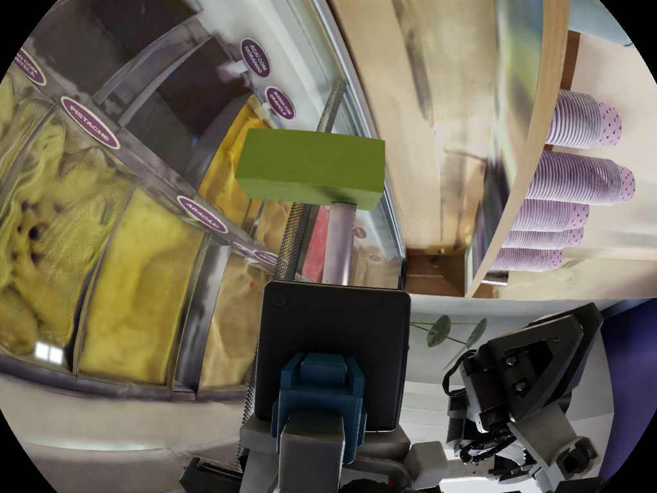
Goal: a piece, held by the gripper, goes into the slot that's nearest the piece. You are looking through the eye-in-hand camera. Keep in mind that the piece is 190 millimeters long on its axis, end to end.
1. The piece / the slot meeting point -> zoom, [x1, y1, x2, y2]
[270, 170, 410, 310]
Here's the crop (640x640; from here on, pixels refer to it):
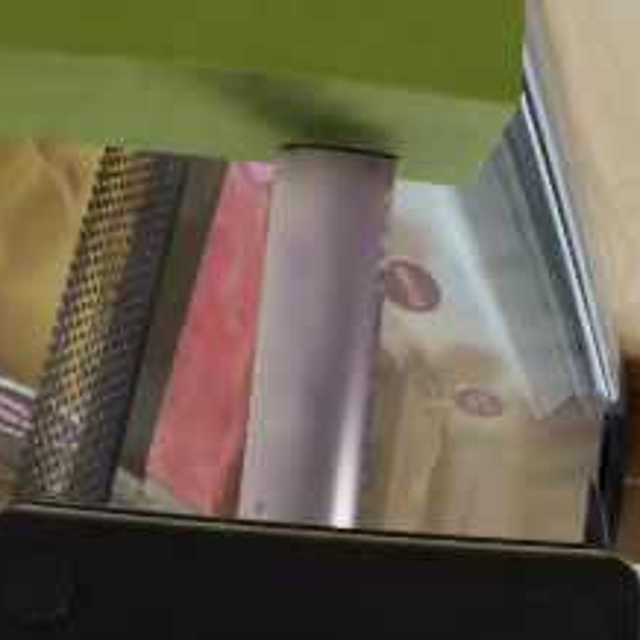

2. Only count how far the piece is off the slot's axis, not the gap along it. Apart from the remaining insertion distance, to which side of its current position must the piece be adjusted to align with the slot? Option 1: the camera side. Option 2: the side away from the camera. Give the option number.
2

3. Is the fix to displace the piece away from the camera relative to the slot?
Yes

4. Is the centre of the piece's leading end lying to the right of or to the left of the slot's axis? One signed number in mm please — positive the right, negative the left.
-0.6

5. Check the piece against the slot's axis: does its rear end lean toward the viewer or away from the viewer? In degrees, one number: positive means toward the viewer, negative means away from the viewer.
-5

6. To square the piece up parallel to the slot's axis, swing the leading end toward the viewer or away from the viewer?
Away

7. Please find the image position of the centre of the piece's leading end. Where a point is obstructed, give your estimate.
(336, 153)

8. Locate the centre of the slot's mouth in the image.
(340, 151)

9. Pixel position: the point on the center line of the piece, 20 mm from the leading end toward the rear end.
(322, 296)

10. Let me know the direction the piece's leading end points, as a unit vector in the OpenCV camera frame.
[0.10, -0.99, 0.10]

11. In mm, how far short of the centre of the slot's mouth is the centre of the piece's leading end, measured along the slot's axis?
2.3 mm

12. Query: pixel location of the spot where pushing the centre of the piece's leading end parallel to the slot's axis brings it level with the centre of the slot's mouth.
(338, 138)

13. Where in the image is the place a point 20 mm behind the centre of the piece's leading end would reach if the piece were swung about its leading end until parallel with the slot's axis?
(322, 294)
